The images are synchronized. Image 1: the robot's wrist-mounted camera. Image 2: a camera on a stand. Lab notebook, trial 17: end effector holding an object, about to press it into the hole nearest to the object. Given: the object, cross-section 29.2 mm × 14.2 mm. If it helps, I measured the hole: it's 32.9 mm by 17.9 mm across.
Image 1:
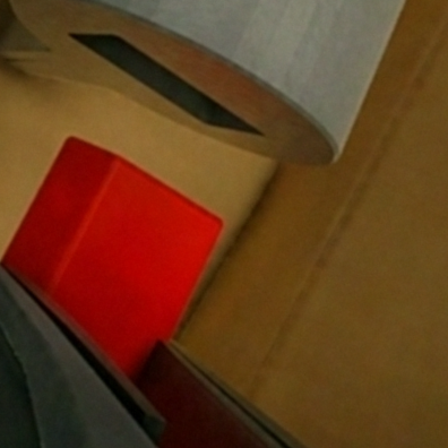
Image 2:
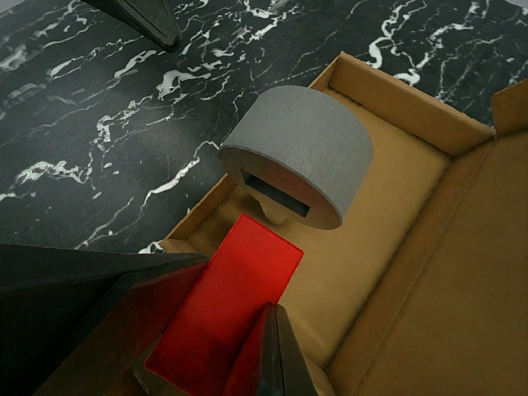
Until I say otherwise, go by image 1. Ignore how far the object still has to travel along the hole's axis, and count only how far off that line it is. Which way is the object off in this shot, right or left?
It's off to the right.

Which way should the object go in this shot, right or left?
It should go left.

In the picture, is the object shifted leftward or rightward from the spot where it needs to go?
It's shifted rightward.

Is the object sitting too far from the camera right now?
Yes

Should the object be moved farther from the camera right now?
No
